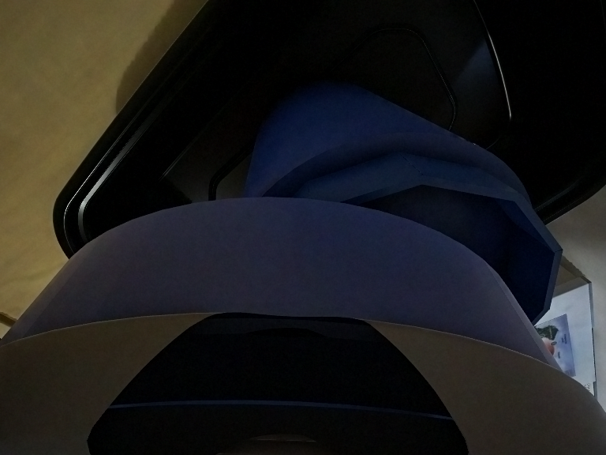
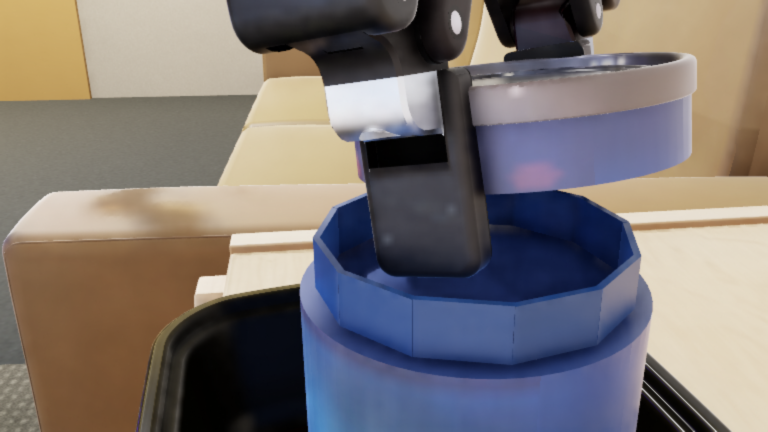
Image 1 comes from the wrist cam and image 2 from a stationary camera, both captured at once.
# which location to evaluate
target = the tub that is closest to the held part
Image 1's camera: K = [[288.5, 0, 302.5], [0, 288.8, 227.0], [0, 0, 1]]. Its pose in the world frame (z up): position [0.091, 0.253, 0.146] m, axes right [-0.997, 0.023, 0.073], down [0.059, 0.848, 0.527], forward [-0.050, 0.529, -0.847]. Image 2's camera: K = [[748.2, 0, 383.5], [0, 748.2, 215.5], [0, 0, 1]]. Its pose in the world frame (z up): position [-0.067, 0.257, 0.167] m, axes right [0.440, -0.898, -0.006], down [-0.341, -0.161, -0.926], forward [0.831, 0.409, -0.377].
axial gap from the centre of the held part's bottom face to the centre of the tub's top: 8.8 mm
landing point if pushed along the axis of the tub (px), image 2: (515,194)
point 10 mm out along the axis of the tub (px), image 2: (476,183)
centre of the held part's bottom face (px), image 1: (286,368)

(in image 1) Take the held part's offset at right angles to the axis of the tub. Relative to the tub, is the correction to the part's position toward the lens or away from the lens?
Away from the lens
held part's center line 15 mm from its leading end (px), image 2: (514,92)
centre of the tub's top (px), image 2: (474,228)
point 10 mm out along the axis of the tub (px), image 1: (415,369)

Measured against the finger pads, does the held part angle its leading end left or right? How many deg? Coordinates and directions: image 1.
0 deg

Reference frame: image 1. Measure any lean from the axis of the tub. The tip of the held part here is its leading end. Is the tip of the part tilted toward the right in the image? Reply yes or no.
yes
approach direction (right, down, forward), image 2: [0.01, 0.93, 0.38]
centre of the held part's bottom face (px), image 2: (517,158)
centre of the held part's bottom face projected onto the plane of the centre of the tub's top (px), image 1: (285,327)

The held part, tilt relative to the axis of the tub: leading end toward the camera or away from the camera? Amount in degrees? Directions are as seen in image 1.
toward, 7 deg

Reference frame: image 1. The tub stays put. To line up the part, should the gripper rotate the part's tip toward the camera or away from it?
Rotate the tip 7° away from the camera.
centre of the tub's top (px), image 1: (396,324)
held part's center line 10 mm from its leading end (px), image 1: (282,435)

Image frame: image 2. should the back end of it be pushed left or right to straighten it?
right

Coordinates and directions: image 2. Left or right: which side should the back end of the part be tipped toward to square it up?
Right

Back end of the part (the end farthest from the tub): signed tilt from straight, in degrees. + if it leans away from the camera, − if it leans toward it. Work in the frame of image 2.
7°

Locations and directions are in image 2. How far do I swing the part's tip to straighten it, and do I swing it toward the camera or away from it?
7°, away from the camera
